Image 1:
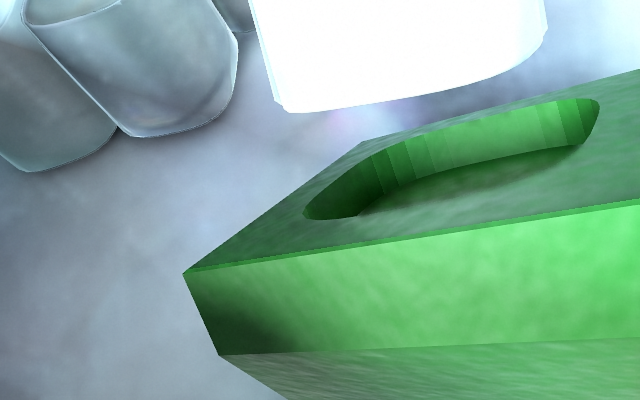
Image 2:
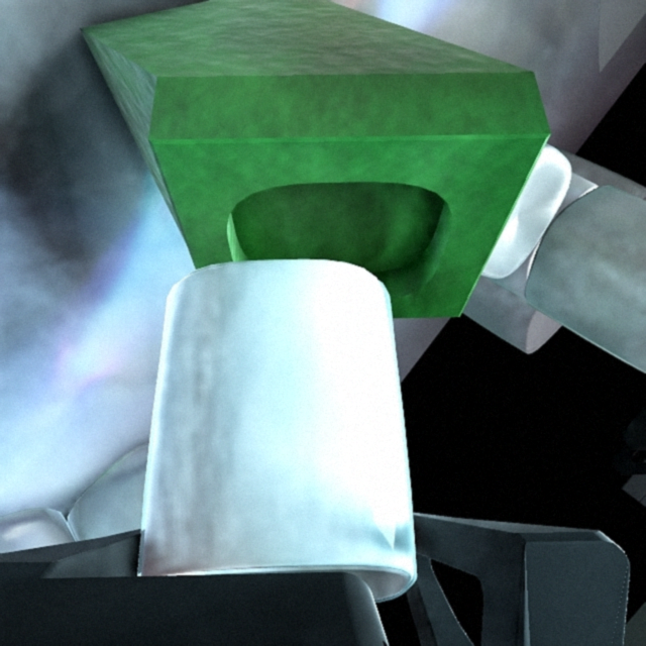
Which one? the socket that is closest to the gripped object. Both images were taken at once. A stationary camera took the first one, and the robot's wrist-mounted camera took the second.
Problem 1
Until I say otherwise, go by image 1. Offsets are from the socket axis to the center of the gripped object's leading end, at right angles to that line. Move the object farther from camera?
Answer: No
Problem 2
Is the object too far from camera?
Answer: Yes
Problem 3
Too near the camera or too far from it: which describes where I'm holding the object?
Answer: Too far from it.
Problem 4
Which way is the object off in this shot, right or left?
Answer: It's off to the left.
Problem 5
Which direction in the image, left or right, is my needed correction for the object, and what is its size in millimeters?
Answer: Right, 2.3 mm
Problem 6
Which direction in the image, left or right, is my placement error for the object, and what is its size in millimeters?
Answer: Left, 2.3 mm
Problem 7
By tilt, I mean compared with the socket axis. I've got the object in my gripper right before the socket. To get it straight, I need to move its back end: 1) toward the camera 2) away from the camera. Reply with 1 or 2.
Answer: 2
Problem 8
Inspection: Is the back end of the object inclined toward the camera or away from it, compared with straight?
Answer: The back end is inclined 3.0° toward the camera.
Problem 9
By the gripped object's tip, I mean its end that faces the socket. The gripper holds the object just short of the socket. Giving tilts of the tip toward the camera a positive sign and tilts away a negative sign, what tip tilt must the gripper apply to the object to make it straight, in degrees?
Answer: +3.0°
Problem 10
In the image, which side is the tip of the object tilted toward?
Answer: Left
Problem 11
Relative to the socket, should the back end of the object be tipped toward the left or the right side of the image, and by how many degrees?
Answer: Toward the left side, 6.1 degrees
